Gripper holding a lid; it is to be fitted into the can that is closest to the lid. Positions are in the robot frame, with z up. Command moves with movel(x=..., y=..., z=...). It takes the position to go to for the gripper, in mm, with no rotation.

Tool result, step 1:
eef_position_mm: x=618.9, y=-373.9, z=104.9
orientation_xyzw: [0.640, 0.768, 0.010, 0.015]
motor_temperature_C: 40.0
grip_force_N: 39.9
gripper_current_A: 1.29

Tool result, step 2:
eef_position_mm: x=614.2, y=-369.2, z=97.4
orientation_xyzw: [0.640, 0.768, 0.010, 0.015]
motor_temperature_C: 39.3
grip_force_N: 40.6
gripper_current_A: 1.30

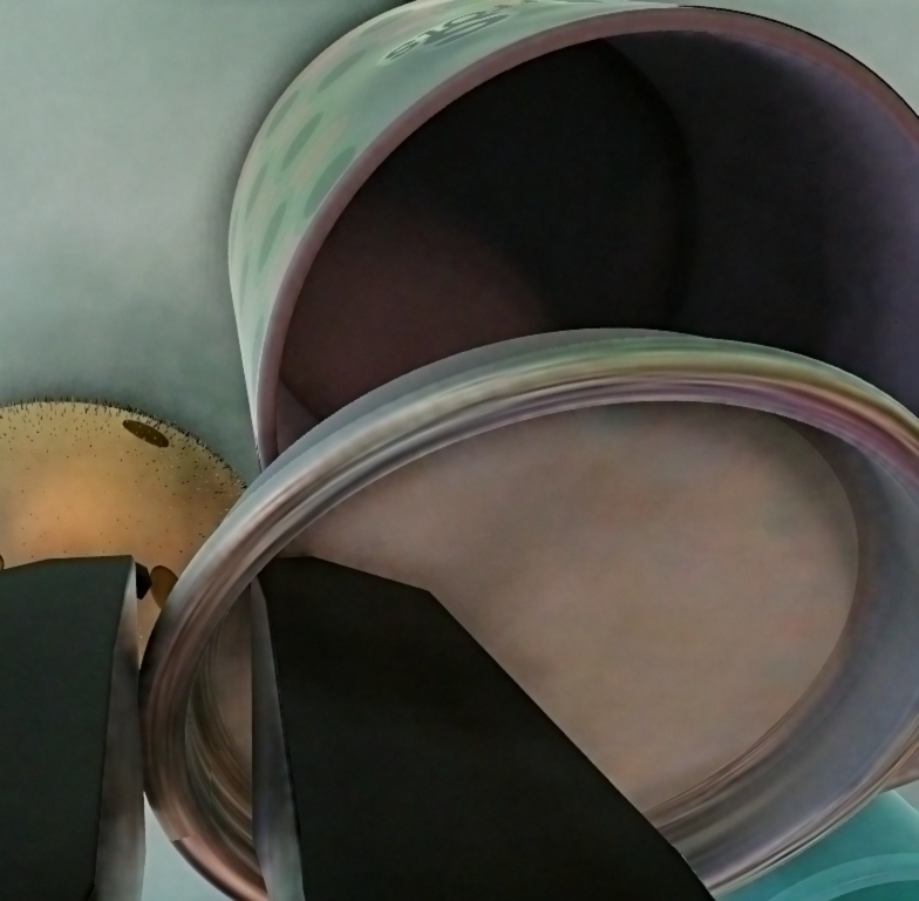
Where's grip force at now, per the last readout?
40.6 N
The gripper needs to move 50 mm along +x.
movel(x=664.2, y=-369.2, z=97.4)
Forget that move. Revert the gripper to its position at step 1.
movel(x=618.9, y=-373.9, z=104.9)
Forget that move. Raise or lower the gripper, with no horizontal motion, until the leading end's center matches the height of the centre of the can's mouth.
movel(x=614.2, y=-369.2, z=88.6)
